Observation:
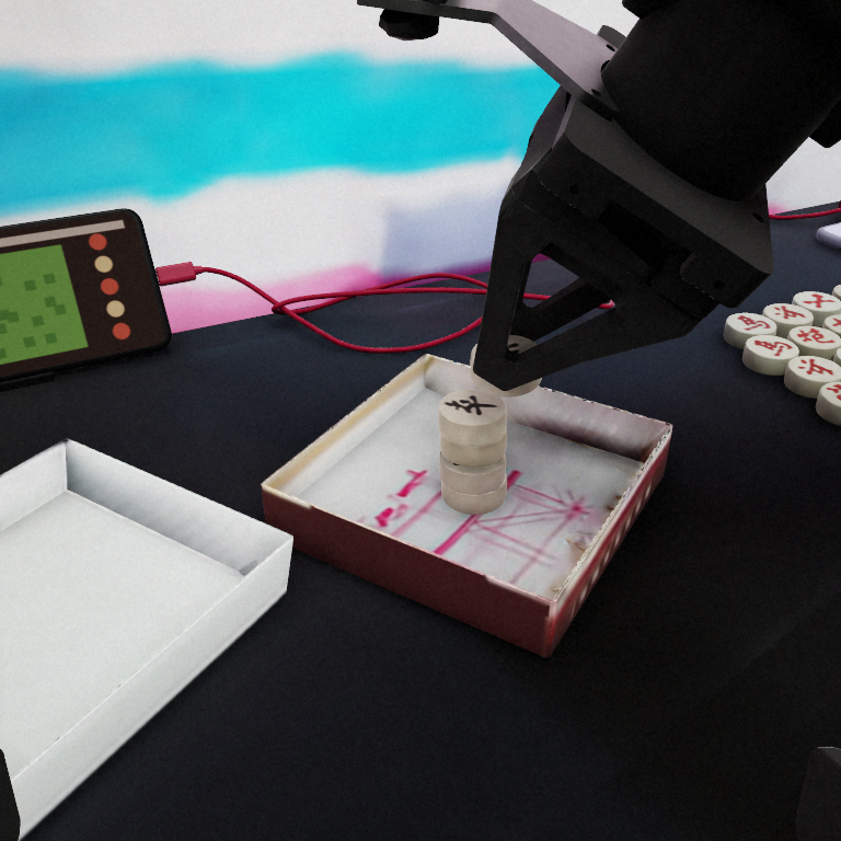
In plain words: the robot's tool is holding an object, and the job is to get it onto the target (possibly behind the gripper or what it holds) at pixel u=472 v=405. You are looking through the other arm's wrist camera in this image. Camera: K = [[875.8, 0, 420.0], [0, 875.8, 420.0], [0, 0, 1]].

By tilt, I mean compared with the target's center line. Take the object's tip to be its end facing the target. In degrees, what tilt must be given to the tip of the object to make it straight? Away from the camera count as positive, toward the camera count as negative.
-6.5°
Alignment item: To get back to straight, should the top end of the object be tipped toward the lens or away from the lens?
The top end should be tipped 6.5° away from the lens.
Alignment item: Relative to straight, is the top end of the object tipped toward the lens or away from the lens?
The top end is tipped 6.5° toward the lens.
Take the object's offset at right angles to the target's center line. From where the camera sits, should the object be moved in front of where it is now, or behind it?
behind
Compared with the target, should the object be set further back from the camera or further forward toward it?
Further back
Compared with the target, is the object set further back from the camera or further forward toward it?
Further forward
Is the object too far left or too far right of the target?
right
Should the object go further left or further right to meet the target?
left
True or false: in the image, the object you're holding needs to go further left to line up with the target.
True
